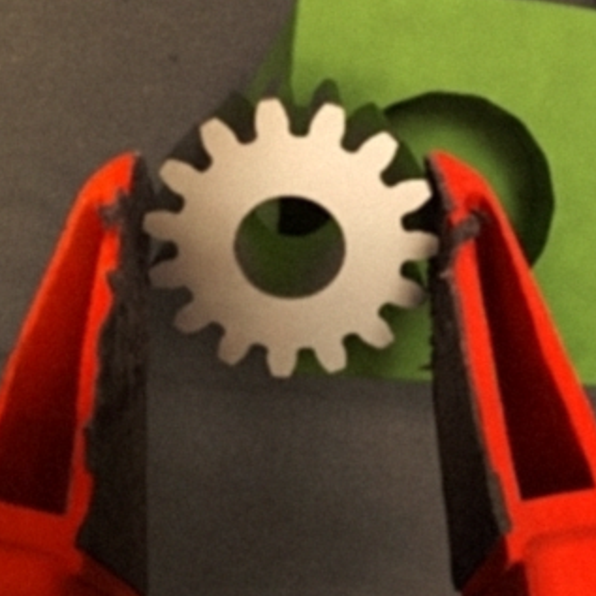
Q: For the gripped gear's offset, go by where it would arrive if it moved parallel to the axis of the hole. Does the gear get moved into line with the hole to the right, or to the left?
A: right

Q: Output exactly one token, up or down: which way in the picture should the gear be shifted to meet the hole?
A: down

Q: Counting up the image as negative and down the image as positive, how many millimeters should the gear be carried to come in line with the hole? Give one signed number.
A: +3.5 mm

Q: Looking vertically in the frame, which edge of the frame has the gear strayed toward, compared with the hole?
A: The top edge

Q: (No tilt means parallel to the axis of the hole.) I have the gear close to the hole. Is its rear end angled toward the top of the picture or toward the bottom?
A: Bottom

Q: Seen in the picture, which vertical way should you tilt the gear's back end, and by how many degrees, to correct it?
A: Up, 8.8°

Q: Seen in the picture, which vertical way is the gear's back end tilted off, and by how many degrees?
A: Down, 8.8°
